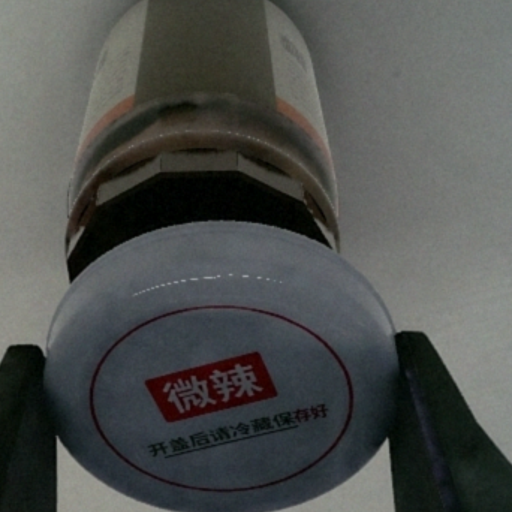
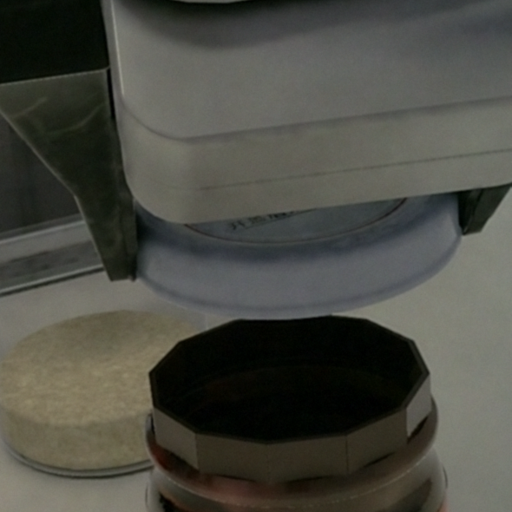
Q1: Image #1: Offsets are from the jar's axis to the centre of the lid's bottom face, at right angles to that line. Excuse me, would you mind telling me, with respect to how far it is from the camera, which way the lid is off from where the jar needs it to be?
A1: Too near the camera
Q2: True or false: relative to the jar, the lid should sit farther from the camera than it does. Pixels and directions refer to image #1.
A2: True
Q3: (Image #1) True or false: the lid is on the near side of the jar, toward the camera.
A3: True
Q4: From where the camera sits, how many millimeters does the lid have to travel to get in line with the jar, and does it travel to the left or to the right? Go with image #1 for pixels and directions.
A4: 3 mm, to the left
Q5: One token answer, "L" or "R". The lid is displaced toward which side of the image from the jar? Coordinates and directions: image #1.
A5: R
